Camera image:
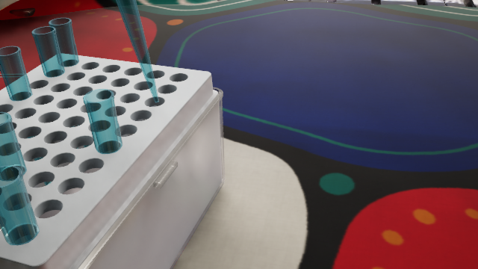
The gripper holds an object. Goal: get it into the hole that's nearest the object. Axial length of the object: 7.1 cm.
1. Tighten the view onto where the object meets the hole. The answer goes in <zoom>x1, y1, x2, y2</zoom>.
<zoom>100, 30, 210, 140</zoom>
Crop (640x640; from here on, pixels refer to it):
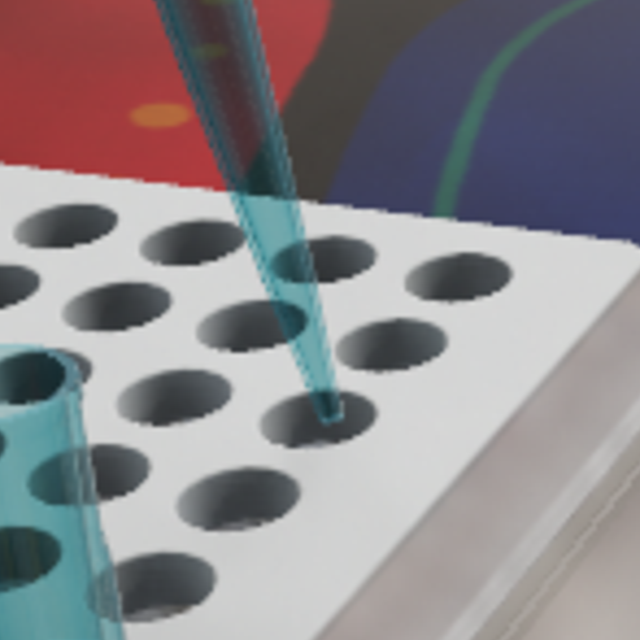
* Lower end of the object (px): [332, 419]
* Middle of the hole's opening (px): [317, 418]
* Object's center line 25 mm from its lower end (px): [214, 36]
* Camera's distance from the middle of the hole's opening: 19.2 cm
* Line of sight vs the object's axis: 74°
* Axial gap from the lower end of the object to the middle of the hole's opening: 0.9 mm
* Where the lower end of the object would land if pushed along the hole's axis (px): [334, 432]
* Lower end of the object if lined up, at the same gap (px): [315, 405]
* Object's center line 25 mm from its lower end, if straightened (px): [279, 48]
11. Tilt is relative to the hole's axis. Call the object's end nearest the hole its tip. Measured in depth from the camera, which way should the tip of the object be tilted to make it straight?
Away from the camera
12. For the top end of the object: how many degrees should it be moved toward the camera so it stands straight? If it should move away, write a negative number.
+12°
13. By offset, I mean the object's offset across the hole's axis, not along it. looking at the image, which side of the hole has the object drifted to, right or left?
right
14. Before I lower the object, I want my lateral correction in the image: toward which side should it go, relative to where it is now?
The left.
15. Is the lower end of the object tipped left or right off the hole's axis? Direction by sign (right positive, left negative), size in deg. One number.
9
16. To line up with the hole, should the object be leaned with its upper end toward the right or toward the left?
Its upper end should be leaned toward the right.
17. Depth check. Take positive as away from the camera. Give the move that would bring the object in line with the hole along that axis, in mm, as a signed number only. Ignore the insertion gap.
+2.2
